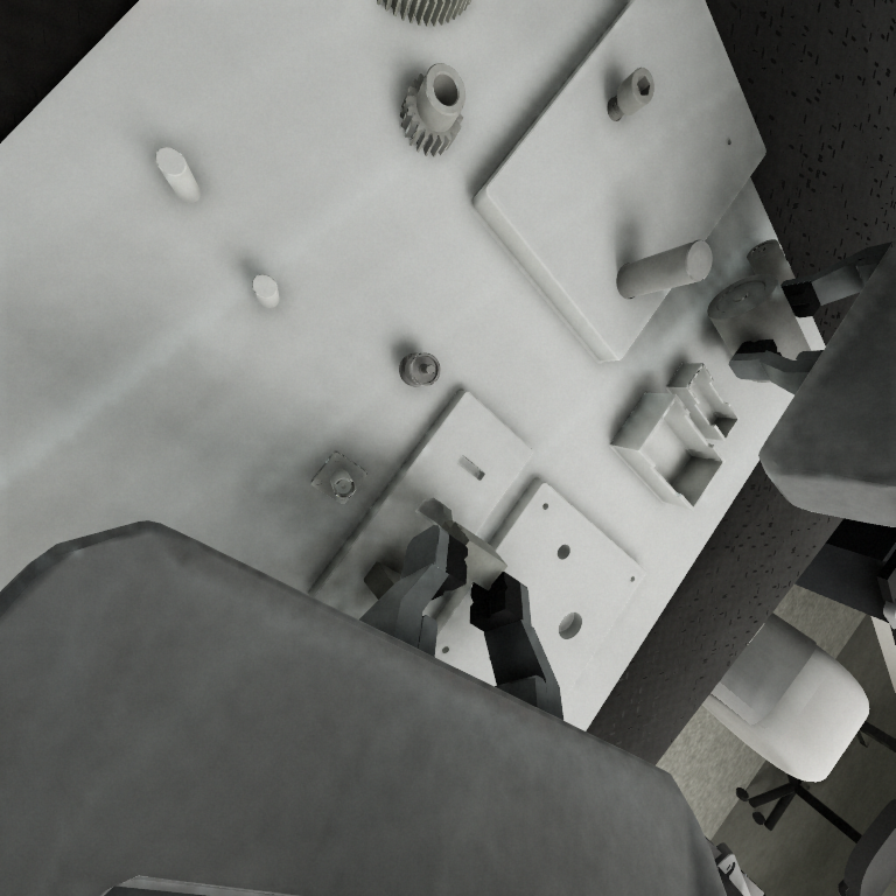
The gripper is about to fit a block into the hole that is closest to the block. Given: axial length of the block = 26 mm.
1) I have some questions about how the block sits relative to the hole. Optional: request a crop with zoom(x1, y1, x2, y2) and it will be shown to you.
zoom(400, 470, 520, 590)
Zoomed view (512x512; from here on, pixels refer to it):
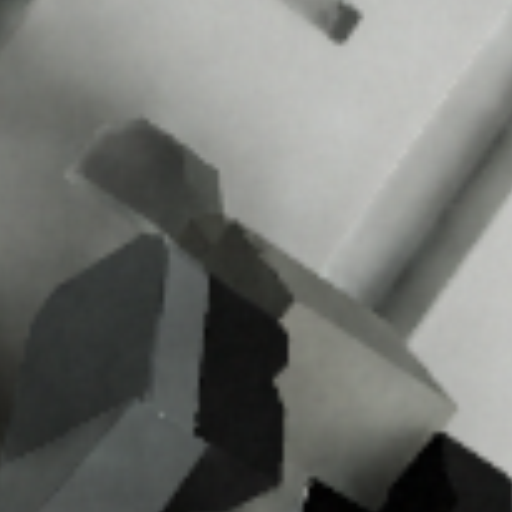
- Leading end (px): (239, 271)
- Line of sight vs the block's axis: 34°
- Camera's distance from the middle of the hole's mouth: 17.7 cm
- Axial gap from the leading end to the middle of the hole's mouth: 15.5 mm
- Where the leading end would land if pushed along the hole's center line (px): (184, 218)
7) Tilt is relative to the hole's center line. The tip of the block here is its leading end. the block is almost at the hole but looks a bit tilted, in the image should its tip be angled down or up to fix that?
its tip should be angled down.
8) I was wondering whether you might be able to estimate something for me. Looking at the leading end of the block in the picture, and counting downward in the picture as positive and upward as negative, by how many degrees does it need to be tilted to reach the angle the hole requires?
+4°
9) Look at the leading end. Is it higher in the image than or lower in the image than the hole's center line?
Lower
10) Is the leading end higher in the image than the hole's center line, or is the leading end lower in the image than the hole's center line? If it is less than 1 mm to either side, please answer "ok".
Lower
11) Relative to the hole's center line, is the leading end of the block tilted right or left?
Right
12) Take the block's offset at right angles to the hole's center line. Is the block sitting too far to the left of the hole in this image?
No
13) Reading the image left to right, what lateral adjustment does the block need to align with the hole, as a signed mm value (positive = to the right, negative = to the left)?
-3.4 mm
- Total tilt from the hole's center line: 6°
